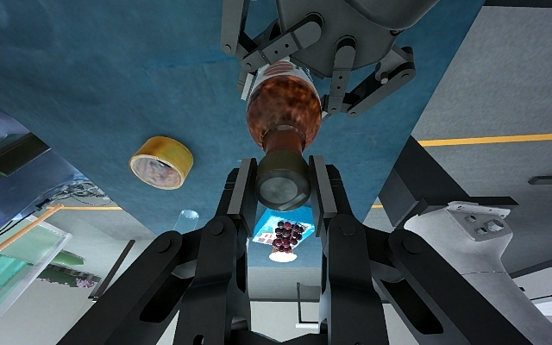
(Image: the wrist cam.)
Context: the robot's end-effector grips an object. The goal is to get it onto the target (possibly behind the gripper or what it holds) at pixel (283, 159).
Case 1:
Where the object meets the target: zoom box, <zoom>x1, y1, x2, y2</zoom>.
<zoom>220, 110, 320, 210</zoom>
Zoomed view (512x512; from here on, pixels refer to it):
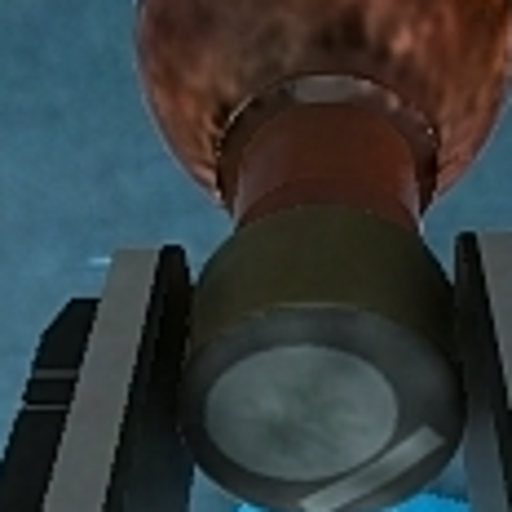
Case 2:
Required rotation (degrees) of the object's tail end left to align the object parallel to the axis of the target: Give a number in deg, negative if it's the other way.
-0.8
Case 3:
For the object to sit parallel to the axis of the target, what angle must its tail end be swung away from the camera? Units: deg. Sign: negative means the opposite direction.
10.0
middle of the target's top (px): (326, 255)
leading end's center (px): (322, 322)
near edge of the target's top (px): (326, 175)
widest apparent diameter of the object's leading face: 266 px
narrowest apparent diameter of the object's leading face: 219 px
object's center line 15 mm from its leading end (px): (321, 408)
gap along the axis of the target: 15 mm
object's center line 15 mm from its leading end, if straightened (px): (323, 426)
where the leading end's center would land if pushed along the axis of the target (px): (322, 240)
